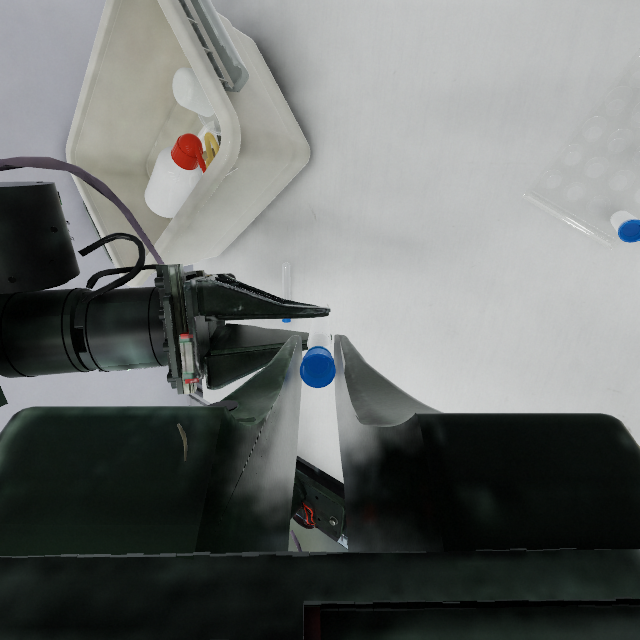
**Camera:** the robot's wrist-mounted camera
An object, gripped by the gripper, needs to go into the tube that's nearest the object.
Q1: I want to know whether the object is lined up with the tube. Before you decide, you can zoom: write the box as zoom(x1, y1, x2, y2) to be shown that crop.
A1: zoom(260, 300, 360, 400)
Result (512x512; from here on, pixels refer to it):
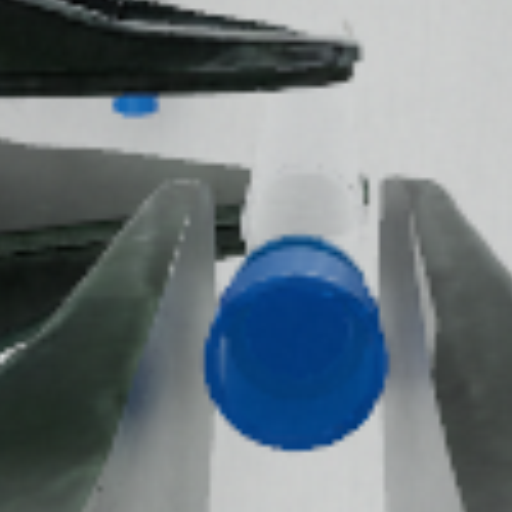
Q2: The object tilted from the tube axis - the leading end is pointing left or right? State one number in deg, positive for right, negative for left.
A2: 0
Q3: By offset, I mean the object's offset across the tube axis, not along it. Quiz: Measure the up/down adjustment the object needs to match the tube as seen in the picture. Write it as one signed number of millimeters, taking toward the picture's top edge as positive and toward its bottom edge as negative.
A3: -2.4 mm
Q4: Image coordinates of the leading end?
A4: [299, 297]
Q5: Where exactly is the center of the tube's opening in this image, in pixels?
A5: [303, 225]
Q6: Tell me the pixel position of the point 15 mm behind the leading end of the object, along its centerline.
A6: [295, 356]
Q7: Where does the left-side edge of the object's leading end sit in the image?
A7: [229, 296]
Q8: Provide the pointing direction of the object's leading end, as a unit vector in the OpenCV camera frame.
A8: [0.01, -0.17, 0.98]
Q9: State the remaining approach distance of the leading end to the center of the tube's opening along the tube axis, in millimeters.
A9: Unclear when looking along the axis: about 27 to 45 mm. A side view would settle it.
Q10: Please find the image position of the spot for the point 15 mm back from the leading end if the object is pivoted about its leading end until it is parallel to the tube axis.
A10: [296, 356]
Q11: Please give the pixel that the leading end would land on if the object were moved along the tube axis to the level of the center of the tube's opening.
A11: [304, 201]
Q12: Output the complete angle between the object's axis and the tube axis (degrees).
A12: 0 degrees
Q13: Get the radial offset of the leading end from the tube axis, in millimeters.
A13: 2.4 mm
